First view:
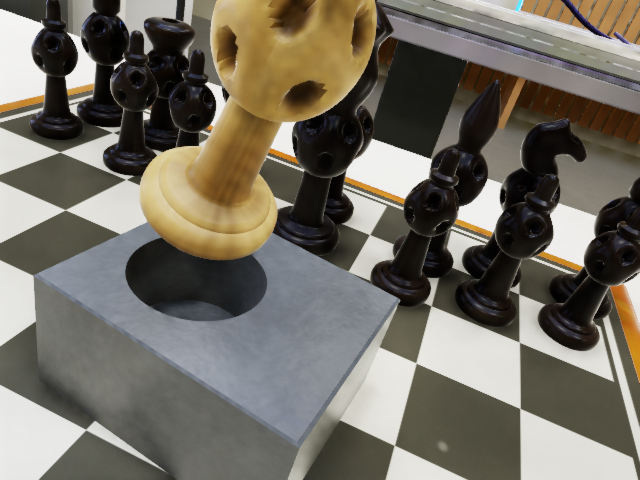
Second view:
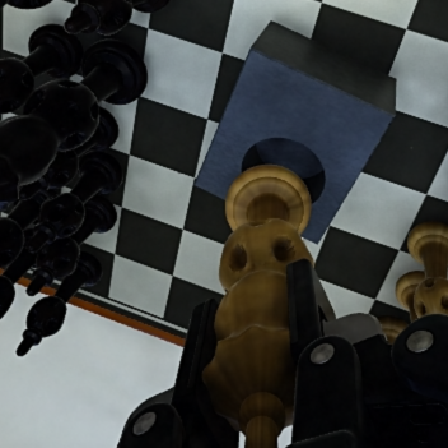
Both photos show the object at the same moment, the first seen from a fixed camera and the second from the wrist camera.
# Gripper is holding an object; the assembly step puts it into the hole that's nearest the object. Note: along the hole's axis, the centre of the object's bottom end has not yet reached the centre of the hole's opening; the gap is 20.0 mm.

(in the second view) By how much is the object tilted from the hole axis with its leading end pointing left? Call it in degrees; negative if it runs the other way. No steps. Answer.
8

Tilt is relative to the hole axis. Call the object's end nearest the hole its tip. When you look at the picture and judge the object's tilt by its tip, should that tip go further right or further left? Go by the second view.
The tip should go further right.

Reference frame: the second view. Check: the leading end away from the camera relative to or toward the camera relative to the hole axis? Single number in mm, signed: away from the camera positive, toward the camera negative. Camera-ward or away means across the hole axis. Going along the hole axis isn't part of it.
1.4

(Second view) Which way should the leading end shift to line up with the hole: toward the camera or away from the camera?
toward

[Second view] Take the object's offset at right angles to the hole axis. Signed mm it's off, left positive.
1.5 mm

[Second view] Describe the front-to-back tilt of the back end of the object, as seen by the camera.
Leaning toward the camera

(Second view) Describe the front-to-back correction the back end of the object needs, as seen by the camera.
Leaning away from the camera
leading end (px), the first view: [207, 208]
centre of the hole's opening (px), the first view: [199, 273]
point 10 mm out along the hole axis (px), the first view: [203, 244]
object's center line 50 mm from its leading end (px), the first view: [282, 41]
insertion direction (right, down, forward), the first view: [-0.25, 0.82, 0.51]
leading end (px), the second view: [268, 203]
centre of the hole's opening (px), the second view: [282, 175]
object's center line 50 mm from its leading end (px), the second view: [267, 267]
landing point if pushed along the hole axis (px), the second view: [278, 176]
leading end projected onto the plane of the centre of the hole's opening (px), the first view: [197, 268]

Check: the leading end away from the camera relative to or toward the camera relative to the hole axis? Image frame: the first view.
away

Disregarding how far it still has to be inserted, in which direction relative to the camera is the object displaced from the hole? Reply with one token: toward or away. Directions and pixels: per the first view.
away
